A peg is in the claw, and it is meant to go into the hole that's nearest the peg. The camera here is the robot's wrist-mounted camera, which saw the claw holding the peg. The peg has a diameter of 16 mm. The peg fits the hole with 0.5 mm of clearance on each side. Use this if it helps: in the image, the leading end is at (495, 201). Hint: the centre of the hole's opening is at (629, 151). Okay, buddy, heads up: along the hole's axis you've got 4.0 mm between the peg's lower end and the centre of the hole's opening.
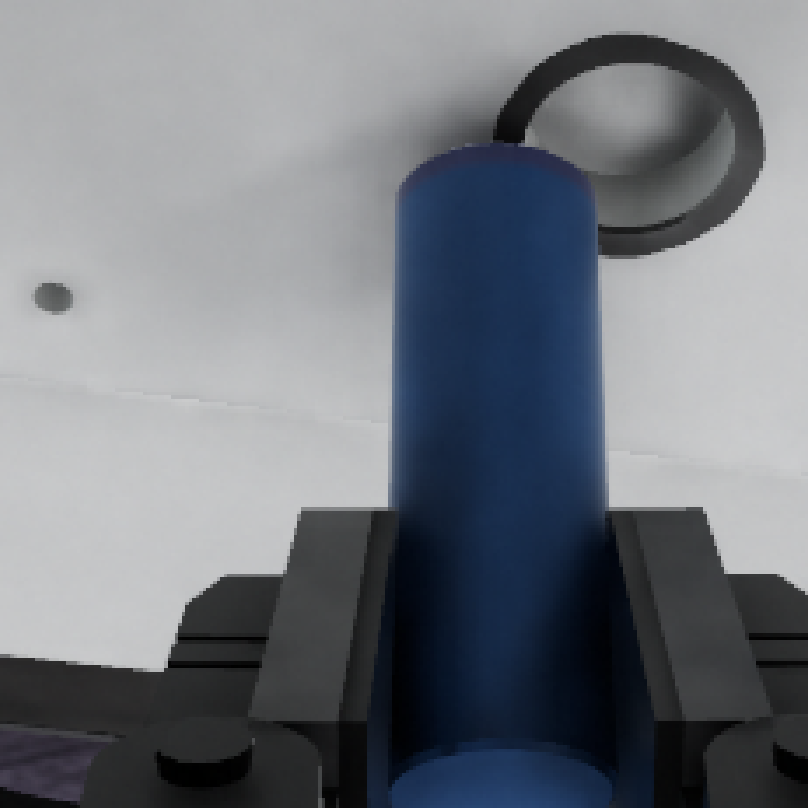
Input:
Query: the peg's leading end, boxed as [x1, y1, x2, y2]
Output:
[395, 138, 596, 260]
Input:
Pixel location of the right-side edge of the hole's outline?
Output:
(736, 147)
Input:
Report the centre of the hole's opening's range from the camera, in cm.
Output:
18.1 cm
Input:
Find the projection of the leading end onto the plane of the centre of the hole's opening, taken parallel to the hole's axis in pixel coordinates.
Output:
(495, 170)
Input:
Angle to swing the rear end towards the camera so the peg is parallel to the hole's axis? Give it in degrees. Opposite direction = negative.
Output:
14.9
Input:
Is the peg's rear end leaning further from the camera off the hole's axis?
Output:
Yes
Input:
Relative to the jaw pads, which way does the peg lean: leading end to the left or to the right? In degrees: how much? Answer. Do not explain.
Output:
0.2° left
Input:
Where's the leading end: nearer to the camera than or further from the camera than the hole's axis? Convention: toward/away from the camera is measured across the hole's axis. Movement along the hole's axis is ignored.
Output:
Further
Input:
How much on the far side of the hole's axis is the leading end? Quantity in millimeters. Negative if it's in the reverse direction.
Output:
1
